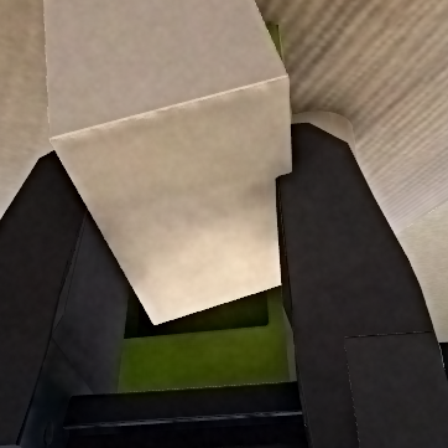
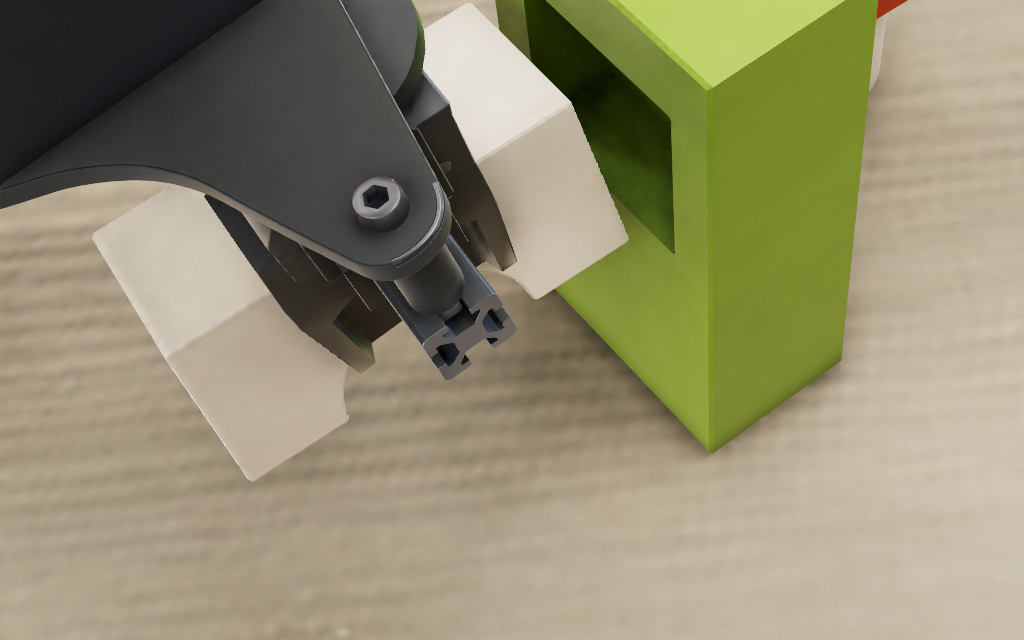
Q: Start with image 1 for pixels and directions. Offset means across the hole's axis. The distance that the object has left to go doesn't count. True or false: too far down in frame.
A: False
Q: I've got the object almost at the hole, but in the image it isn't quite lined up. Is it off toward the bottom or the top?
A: top
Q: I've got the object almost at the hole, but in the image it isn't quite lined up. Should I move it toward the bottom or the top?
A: bottom
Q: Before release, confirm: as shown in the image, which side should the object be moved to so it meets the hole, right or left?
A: Left
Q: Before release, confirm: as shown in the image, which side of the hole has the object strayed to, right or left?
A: Right
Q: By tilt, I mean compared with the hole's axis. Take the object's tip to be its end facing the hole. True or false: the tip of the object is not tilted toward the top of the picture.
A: True
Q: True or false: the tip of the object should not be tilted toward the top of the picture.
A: False
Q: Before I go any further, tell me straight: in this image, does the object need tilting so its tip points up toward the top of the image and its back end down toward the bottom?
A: Yes
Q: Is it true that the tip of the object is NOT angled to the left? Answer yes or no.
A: no
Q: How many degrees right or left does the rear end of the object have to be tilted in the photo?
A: 5° left.
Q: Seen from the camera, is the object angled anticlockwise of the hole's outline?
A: Yes
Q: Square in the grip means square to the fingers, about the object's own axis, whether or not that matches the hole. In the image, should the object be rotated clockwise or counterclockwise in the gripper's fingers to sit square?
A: clockwise
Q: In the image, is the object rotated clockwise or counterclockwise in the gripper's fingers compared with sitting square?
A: counterclockwise
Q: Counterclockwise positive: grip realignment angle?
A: -14°
